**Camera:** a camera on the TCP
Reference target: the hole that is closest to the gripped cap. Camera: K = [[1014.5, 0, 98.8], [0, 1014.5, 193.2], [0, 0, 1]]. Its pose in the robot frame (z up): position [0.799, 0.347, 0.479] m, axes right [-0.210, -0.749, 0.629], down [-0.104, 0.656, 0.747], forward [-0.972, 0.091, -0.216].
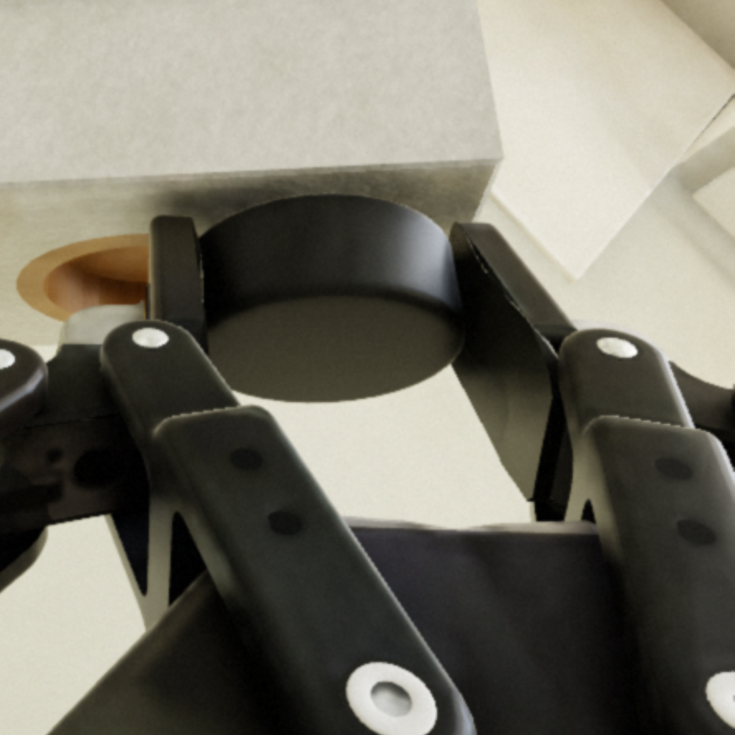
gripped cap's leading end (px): (315, 259)
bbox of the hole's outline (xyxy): [43, 245, 270, 327]
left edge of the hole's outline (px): (44, 293)
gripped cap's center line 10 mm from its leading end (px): (319, 314)
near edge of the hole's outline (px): (146, 245)
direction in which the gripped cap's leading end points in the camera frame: [0.04, -0.83, 0.55]
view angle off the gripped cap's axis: 60.5 deg
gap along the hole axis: 5.0 mm
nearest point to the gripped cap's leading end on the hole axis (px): (156, 315)
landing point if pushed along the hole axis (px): (312, 232)
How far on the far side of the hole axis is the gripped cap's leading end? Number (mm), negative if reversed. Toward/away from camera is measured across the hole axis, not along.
-25.3
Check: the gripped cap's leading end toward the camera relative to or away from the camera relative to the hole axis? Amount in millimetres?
25.3 mm toward
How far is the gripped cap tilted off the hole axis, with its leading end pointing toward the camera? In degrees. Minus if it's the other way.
-7.1
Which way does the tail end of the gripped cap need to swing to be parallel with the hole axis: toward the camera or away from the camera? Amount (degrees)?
7.1 deg away
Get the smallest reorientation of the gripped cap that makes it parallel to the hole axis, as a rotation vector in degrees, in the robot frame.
[-1, -6, 4]
